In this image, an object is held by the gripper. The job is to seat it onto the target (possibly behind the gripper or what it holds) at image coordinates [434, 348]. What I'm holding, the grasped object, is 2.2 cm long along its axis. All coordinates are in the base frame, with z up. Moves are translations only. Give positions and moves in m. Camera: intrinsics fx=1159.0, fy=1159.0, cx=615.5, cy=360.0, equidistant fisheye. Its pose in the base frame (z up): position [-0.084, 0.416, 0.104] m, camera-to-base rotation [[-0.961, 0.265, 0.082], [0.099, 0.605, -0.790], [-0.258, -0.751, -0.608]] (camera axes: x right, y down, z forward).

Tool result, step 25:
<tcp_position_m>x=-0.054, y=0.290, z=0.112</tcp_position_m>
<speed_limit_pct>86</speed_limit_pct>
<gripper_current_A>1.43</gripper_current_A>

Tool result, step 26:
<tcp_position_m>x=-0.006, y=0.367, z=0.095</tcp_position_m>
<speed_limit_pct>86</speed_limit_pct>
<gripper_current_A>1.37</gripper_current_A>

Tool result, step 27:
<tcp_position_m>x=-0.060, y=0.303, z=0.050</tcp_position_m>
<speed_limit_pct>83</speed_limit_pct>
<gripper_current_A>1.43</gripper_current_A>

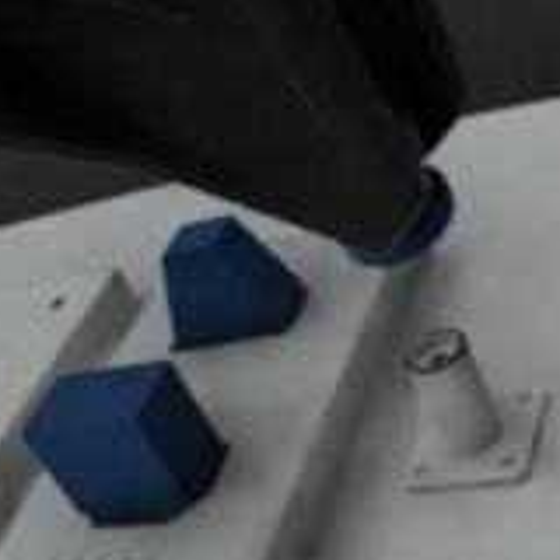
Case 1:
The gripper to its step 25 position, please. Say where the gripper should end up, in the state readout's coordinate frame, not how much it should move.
x=-0.054, y=0.290, z=0.112

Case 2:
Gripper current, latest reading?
1.43 A

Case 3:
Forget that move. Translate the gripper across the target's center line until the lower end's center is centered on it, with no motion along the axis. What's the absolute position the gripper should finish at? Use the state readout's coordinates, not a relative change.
x=-0.057, y=0.302, z=0.050

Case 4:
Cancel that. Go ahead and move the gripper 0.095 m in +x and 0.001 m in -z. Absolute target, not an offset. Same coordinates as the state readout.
x=0.035, y=0.303, z=0.049
